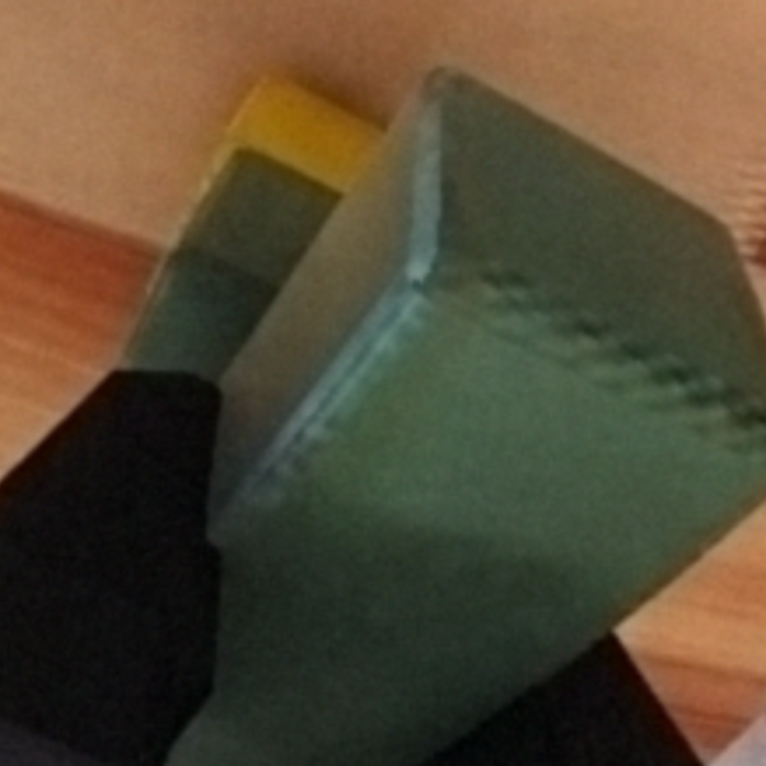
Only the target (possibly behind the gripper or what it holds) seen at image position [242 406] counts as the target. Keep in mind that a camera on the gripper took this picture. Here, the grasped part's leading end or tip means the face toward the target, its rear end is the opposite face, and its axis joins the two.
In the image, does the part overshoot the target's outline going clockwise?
Yes.
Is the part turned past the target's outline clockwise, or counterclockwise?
clockwise
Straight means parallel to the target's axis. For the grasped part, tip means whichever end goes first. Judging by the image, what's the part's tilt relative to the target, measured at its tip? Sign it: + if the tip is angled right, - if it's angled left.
-4.5°
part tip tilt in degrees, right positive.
-4.5
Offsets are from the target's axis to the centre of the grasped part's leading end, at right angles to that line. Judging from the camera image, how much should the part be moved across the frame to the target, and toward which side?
10.9 mm toward the left
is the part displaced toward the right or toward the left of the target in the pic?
toward the right
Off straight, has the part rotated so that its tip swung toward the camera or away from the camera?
Toward the camera
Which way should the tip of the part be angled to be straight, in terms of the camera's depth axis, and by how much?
Away from the camera, 3.1°
